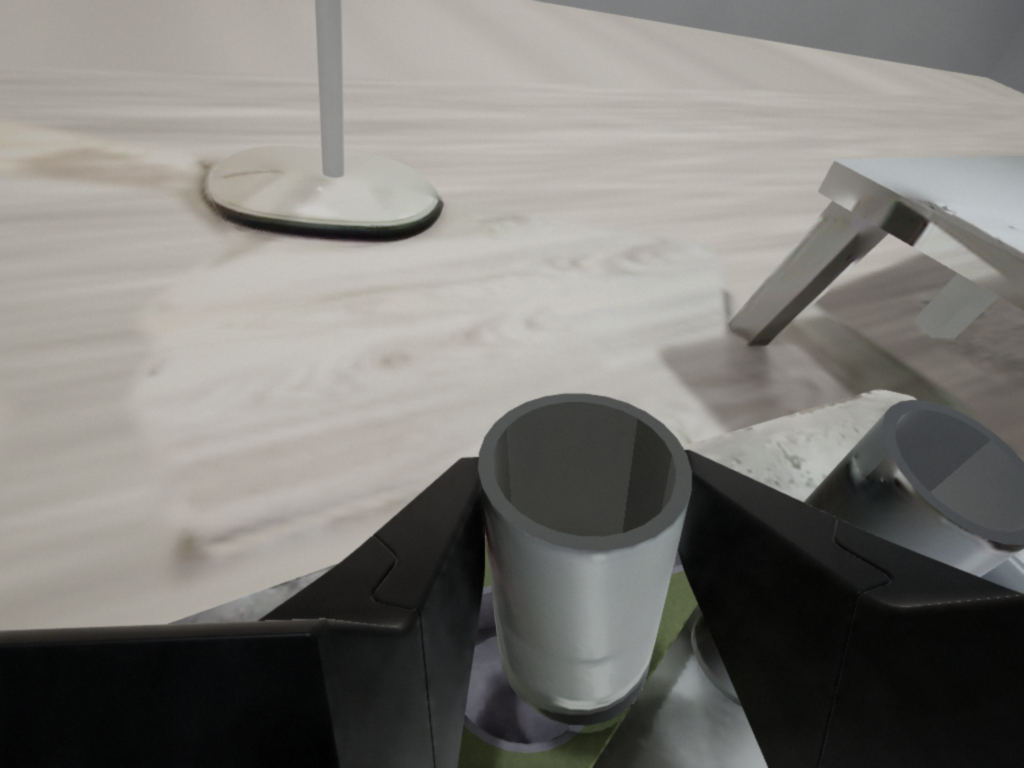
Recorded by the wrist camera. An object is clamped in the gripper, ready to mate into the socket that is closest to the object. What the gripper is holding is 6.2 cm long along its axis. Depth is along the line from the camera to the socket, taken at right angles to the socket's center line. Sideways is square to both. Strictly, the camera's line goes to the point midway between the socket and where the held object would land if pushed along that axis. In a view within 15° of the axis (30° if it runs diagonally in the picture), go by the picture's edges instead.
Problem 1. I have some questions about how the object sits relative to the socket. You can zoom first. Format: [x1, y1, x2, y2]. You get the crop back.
[280, 318, 730, 768]
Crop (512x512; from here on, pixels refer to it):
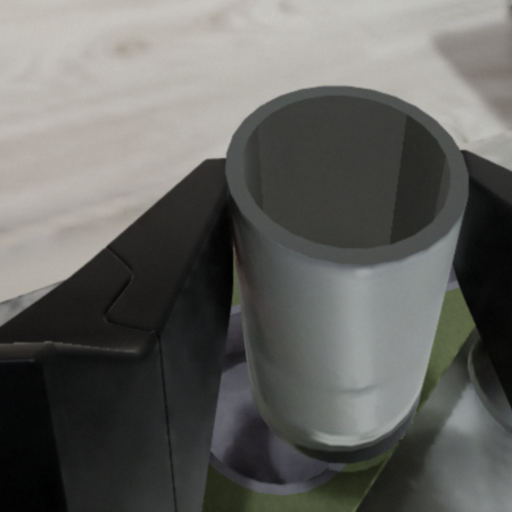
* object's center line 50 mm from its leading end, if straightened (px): (410, 230)
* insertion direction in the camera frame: [-0.17, 0.73, 0.66]
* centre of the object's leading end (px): (332, 374)
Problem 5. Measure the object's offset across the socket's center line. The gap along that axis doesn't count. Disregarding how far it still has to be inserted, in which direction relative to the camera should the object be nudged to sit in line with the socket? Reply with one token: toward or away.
toward
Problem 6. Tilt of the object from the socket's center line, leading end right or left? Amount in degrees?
right, 12 degrees
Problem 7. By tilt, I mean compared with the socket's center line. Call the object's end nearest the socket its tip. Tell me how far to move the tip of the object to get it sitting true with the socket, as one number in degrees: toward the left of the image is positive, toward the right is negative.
12°
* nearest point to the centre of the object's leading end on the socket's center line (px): (278, 371)
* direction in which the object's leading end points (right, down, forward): [0.04, 0.76, 0.65]
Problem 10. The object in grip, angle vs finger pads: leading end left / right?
right
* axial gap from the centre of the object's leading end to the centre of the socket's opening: 8.1 mm
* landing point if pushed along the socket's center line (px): (323, 391)
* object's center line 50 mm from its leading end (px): (341, 218)
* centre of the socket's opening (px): (271, 388)
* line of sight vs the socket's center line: 25 degrees
